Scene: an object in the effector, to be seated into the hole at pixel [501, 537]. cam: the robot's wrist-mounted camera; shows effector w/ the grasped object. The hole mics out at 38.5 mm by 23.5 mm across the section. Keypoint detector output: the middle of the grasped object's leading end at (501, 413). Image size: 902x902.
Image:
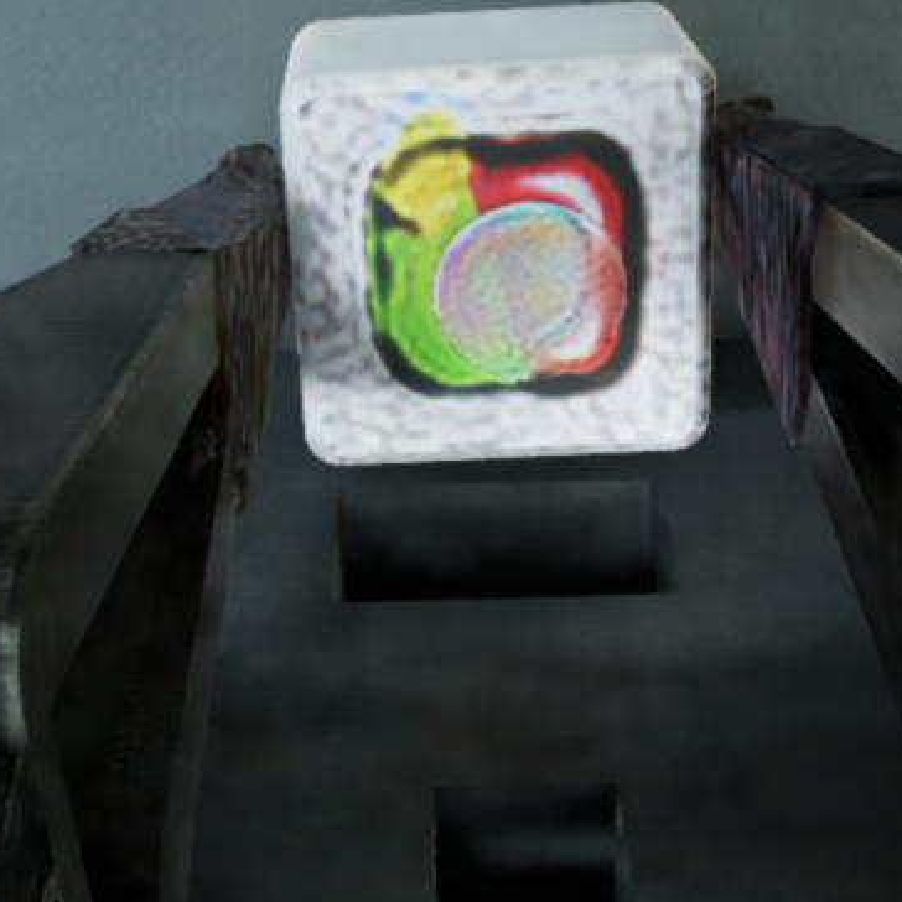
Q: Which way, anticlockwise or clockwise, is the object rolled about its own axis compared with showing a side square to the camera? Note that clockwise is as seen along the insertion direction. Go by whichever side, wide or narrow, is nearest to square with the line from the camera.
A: Anticlockwise
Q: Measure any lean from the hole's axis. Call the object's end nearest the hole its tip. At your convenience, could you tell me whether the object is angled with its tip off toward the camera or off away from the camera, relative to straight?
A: Toward
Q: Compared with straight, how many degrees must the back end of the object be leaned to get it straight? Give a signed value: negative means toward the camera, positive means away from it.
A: -3°
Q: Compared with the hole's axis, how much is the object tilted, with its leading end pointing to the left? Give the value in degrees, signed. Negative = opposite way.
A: -1
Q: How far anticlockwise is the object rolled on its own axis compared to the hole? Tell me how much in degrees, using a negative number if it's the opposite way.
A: 1
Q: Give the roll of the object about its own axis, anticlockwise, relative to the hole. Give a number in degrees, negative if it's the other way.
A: 1
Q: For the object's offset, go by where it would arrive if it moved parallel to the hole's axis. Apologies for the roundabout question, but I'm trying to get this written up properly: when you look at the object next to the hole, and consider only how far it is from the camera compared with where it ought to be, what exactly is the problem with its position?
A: It's too close to the camera
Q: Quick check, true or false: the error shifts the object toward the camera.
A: True
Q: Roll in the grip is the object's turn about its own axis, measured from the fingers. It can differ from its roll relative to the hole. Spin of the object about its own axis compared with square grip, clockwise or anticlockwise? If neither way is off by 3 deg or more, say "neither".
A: neither
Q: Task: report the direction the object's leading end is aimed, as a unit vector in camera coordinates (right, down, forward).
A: [0.04, 0.95, 0.31]
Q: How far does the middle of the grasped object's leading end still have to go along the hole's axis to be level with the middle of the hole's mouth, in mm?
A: 26.3 mm
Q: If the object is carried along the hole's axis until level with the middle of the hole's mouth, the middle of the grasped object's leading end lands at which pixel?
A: (504, 636)
